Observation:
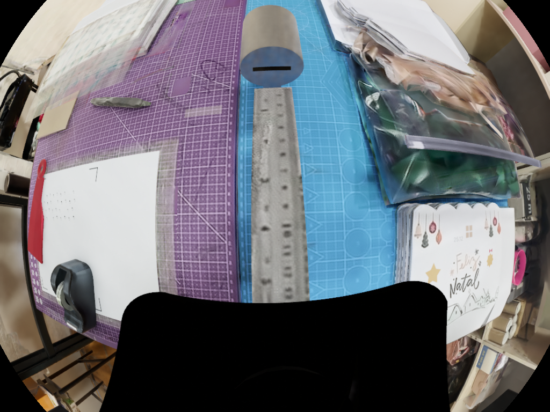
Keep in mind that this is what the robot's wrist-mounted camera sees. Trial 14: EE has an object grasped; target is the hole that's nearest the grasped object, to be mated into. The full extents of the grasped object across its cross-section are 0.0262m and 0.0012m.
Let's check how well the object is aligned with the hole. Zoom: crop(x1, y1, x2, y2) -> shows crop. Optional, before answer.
crop(150, 20, 350, 220)
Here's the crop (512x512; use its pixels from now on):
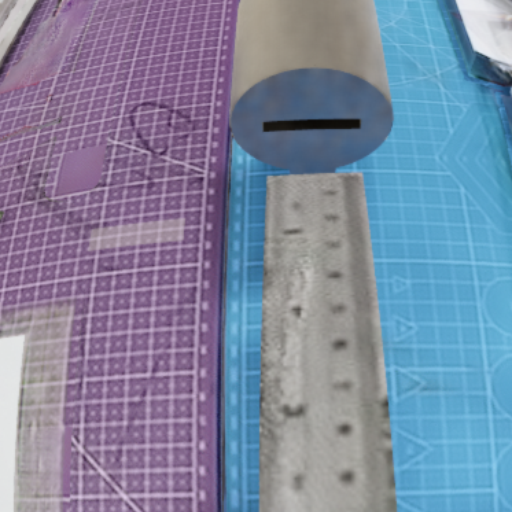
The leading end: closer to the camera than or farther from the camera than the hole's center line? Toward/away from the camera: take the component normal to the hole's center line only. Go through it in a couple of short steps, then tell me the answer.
Leading end at (314, 175), hole at (311, 124)
Gap along the axis ≈ 23.8 mm
Pushed straight in, it lands at (312, 115)
Its miss has a component of 8.8 px closer to the camera
Scale that way ≈ 2.14 px/mm
Offset = 8.8 / 2.14 = 4.1 mm
Final answer: closer
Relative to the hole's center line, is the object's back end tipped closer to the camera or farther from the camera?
closer
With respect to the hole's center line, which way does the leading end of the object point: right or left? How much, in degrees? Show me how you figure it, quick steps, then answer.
Leading end at (314, 175)
50 mm back along its center line: (320, 317)
If it were straight, that would be at (321, 339)
The difference has a component of 0.3 px left
At about 4.31 px/mm, that's 0.3 / 4.31 = 0.1 mm
Its back end leans asin(0.1 / 50) = 0° that way
Final answer: 0 degrees
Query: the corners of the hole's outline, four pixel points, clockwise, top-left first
(261, 121), (361, 118), (360, 128), (262, 132)
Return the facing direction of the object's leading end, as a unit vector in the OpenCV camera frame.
[-0.03, -0.95, 0.32]
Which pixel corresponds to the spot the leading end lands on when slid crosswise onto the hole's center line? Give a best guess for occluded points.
(314, 183)
